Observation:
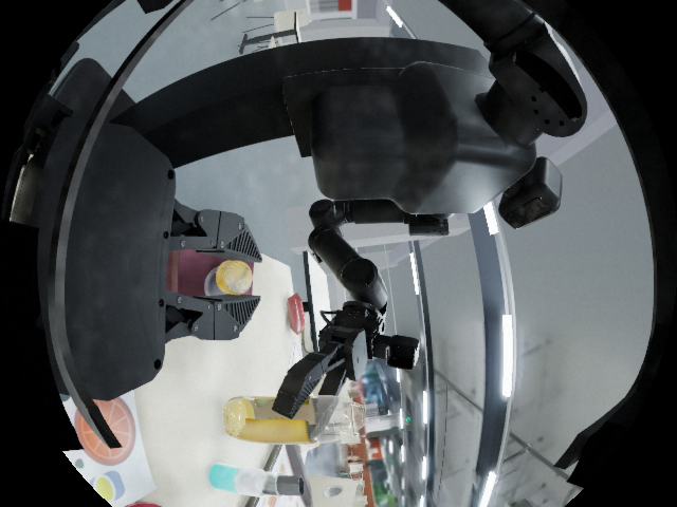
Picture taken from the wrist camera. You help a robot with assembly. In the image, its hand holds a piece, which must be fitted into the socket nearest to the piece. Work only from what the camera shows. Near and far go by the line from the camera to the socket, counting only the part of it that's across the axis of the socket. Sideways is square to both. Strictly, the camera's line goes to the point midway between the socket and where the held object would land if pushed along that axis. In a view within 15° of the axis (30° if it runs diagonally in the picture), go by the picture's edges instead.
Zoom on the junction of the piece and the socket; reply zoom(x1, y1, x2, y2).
zoom(170, 220, 280, 330)
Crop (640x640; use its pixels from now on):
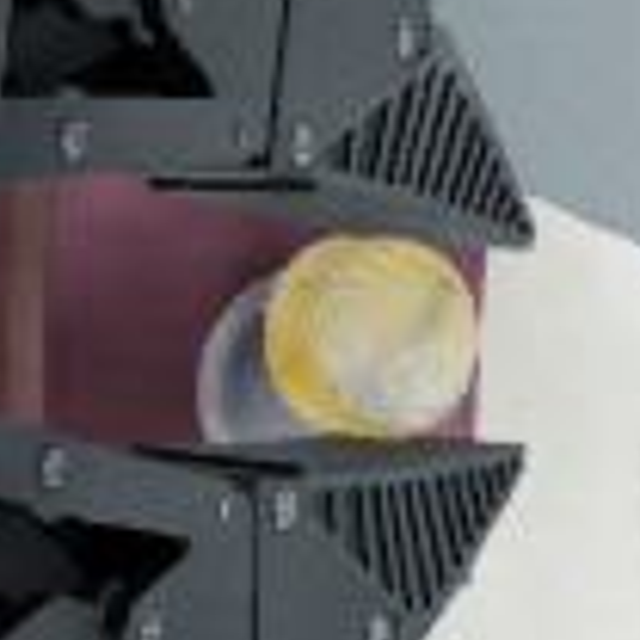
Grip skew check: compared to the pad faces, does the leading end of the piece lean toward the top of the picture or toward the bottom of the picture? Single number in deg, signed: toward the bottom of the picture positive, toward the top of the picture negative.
-1
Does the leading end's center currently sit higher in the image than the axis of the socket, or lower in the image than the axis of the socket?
Higher
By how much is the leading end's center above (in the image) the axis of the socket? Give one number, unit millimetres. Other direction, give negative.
10
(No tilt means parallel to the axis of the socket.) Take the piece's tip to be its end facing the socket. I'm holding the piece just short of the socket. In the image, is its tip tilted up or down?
Down
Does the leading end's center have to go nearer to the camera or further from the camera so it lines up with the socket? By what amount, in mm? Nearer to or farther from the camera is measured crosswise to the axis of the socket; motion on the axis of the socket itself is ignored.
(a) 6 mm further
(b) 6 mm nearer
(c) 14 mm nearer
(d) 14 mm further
a
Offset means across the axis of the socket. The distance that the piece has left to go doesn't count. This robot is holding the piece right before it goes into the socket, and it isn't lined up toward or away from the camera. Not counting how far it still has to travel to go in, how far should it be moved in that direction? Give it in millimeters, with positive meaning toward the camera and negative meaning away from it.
-6 mm
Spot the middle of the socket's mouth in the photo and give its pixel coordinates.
[306, 384]
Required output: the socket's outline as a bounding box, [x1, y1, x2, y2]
[219, 288, 389, 478]
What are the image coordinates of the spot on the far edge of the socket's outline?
[380, 418]
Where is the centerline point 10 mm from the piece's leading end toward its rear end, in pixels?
[379, 337]
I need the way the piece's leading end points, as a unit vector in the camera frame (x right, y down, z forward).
[-0.85, 0.04, 0.53]
